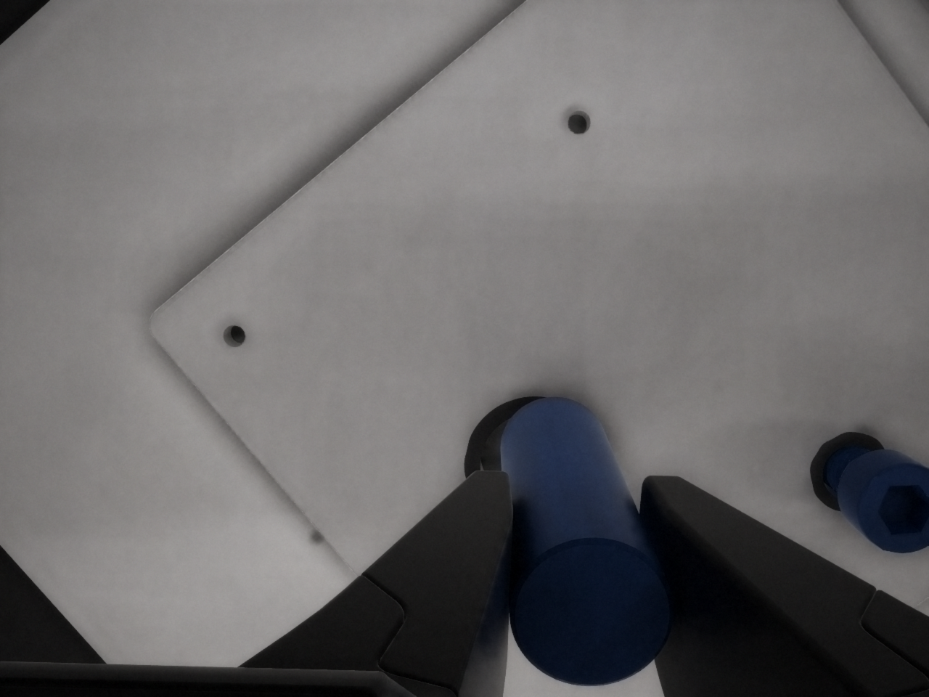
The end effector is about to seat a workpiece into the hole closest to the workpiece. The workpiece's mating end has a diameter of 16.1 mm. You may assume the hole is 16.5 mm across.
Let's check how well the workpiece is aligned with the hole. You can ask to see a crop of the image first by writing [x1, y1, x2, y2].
[360, 290, 700, 630]
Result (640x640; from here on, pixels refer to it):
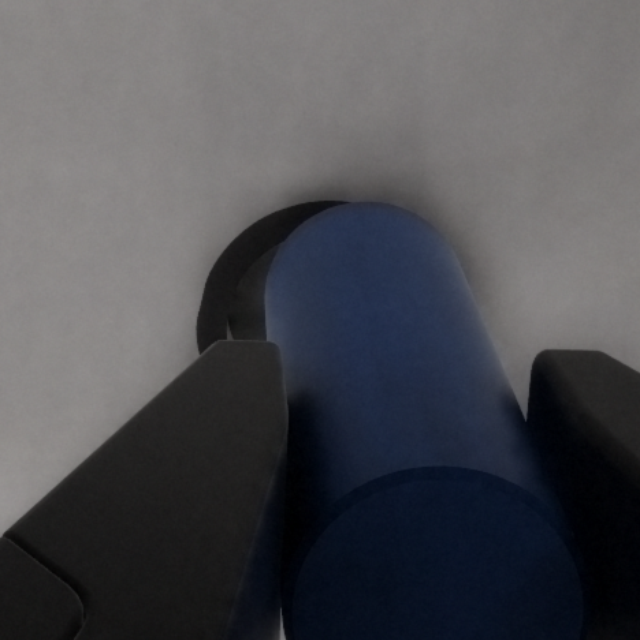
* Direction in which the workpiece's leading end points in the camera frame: [0.01, -0.22, 0.98]
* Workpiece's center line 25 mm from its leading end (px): (395,418)
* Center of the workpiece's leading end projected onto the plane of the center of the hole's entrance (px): (360,283)
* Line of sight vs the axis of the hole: 16 degrees
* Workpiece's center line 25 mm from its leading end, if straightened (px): (393,388)

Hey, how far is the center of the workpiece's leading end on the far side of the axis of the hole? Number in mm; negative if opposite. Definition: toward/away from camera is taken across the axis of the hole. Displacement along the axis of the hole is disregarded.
-3

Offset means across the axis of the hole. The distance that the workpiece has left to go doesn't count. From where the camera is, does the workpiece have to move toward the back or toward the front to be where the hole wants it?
back

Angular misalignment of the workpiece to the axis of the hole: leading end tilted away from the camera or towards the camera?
Towards

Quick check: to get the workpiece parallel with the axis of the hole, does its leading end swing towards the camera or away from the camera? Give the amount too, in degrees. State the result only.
5 degrees away
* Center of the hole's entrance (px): (327,329)
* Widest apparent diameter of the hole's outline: 201 px
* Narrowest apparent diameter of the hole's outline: 193 px
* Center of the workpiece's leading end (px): (364,295)
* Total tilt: 5 degrees
